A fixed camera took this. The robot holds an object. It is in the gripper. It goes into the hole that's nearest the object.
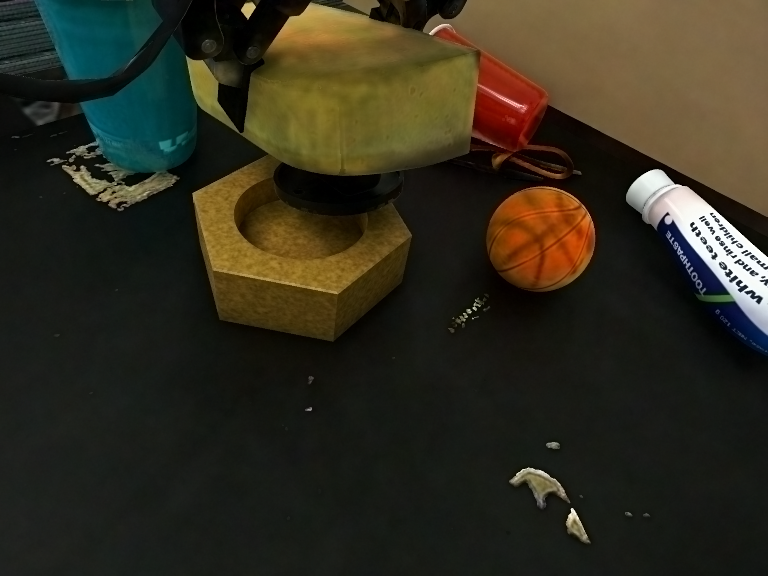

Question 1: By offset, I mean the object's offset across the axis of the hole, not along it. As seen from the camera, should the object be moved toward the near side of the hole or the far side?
near
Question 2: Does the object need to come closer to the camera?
Yes.
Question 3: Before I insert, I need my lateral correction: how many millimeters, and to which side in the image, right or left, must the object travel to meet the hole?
19 mm, left
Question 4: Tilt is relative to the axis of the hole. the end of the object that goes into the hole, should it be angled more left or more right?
left
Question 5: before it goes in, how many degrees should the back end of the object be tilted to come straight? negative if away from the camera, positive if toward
+10°
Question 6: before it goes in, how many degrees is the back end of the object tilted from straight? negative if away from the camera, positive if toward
-10°
